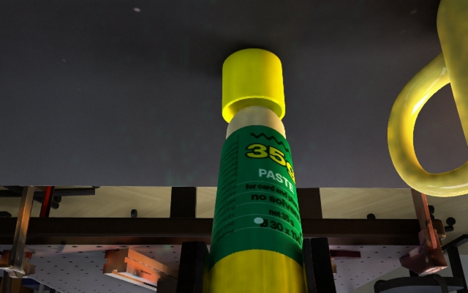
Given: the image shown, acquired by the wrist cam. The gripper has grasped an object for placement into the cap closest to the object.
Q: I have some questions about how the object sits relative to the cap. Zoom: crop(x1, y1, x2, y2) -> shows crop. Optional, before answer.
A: crop(150, 13, 430, 293)
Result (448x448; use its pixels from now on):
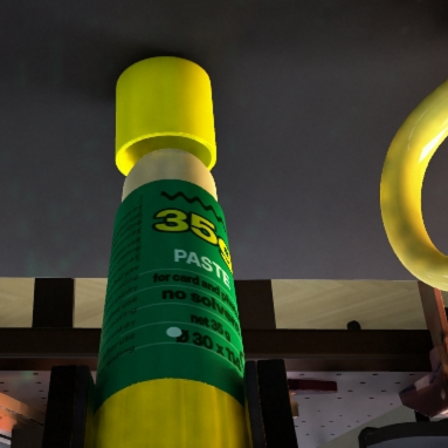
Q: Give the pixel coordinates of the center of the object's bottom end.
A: (169, 185)
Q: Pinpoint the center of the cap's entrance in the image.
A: (165, 160)
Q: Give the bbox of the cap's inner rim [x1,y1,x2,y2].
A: [120, 135, 211, 182]
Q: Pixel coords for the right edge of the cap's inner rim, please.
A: (212, 158)
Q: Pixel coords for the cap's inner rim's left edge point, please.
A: (120, 162)
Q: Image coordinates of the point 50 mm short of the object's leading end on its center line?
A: (170, 288)
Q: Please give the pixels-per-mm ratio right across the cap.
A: 3.3
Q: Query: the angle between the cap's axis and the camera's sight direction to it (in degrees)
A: 59°
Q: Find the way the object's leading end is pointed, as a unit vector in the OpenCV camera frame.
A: [0.04, -0.52, 0.85]
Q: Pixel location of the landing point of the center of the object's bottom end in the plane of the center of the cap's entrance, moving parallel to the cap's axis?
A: (168, 160)
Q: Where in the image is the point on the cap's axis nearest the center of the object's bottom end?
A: (166, 185)
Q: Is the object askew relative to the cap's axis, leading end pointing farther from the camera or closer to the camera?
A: farther
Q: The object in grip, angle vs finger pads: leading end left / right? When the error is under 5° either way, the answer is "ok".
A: ok
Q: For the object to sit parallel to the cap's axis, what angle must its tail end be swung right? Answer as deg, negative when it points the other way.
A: +1
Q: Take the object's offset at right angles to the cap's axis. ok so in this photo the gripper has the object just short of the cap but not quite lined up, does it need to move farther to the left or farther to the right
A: farther to the left
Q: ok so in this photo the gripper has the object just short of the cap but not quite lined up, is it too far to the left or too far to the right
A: too far to the right
